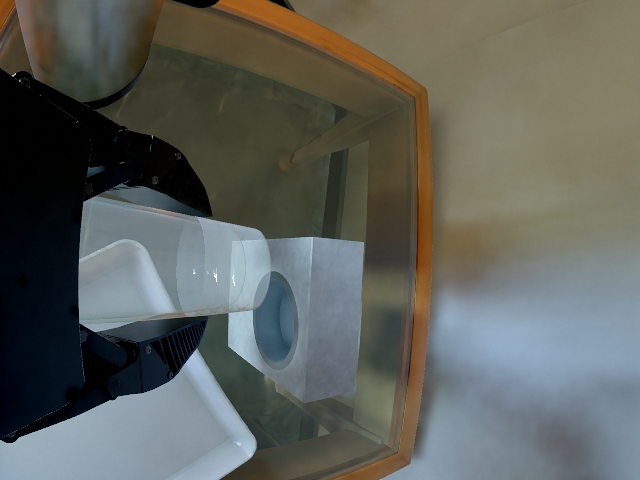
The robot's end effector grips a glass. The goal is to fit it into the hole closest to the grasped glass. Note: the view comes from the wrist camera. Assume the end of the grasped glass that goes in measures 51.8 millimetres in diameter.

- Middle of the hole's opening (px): [272, 320]
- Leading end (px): [251, 269]
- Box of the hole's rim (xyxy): [255, 279, 293, 362]
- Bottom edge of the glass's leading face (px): [252, 310]
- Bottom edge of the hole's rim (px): [273, 362]
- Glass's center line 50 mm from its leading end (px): [169, 265]
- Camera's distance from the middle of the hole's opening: 21.0 cm
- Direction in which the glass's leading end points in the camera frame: [0.77, 0.08, 0.63]
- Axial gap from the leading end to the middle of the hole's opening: 17.6 mm
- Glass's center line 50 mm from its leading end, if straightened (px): [168, 265]
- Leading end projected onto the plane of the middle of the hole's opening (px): [277, 270]

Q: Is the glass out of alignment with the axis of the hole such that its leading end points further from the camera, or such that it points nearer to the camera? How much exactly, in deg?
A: Further, 4 degrees

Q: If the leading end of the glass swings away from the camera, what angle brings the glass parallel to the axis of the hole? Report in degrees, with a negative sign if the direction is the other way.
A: -4

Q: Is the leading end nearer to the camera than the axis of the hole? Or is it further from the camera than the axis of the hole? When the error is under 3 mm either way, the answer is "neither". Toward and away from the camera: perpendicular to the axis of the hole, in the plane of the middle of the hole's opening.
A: Nearer
